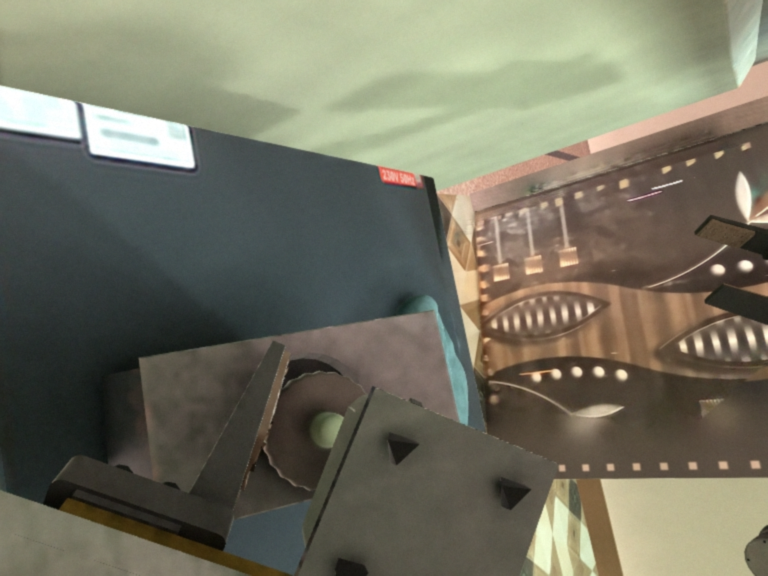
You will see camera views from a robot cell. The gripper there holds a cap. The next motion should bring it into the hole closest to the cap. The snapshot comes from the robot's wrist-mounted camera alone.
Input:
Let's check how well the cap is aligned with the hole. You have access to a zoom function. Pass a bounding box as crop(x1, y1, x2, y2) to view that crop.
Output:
crop(140, 256, 460, 576)
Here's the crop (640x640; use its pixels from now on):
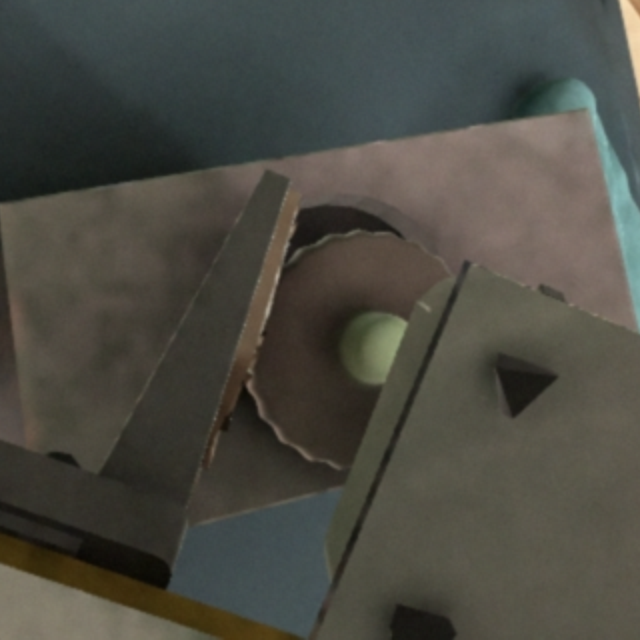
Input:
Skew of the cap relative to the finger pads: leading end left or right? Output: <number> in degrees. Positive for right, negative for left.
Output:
0
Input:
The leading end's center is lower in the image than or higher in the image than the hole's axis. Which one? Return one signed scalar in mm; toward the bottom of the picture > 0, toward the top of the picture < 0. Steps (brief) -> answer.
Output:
Leading end at (357, 346), hole at (342, 306)
Gap along the axis ≈ 4.4 mm
Pushed straight in, it lands at (353, 347)
Its miss has a component of 40.4 px toward the bottom of the picture
Scale that way ≈ 6.35 px/mm
Offset = 40.4 / 6.35 = 6.4 mm
Final answer: +6.4
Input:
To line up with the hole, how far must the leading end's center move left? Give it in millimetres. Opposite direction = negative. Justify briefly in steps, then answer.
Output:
Leading end at (357, 346), hole at (342, 306)
Gap along the axis ≈ 4.4 mm
Pushed straight in, it lands at (353, 347)
Its miss has a component of 11.7 px right
Scale that way ≈ 6.15 px/mm
Offset = 11.7 / 6.15 = 1.9 mm
Final answer: +1.9
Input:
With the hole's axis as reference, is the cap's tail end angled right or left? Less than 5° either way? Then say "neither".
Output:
neither
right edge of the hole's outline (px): (452, 307)
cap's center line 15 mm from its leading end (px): (375, 347)
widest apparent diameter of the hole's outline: 233 px
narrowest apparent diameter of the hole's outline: 224 px
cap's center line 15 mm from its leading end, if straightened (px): (374, 346)
